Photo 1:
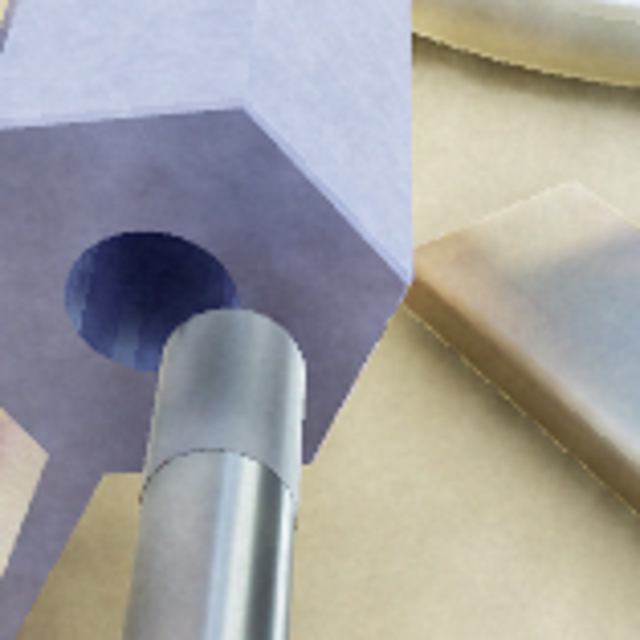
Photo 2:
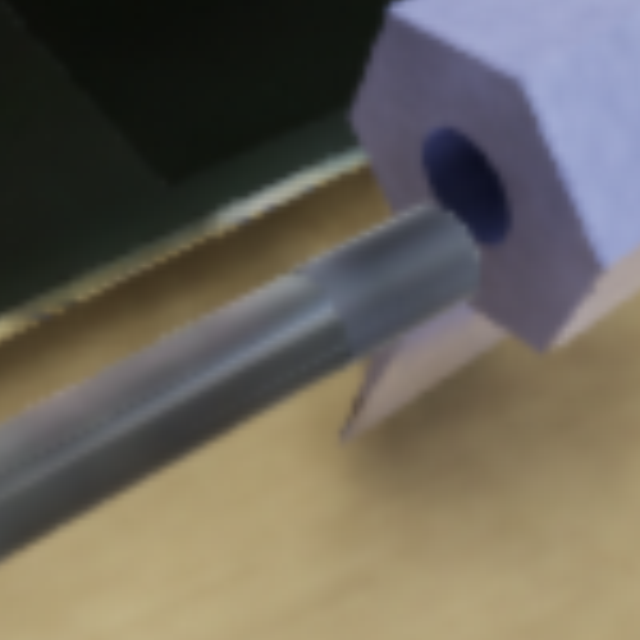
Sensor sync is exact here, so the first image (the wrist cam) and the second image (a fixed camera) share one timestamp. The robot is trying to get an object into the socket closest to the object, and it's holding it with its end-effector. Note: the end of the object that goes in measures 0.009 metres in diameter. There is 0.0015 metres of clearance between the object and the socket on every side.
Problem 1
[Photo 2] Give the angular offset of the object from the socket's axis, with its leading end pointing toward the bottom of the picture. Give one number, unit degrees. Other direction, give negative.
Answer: 3
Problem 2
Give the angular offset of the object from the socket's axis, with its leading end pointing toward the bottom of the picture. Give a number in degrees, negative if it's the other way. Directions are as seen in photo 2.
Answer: 3
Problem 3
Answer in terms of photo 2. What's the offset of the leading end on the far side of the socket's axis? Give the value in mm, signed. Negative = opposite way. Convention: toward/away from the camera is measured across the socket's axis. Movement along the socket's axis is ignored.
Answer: -4.8
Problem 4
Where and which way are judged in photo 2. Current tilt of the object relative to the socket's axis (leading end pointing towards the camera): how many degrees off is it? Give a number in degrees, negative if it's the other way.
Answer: -5
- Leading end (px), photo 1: [233, 360]
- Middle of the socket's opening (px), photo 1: [151, 302]
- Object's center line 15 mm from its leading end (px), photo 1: [218, 511]
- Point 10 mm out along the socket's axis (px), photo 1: [135, 402]
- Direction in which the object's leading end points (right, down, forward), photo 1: [0.14, -0.38, 0.92]
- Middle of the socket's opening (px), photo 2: [465, 187]
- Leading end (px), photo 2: [452, 247]
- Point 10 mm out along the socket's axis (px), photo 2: [380, 237]
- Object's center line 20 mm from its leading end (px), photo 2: [267, 347]
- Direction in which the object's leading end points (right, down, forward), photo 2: [0.65, -0.38, 0.66]
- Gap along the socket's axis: 7.0 mm
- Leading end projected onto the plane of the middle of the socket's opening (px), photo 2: [511, 211]
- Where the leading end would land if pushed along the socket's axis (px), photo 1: [240, 292]
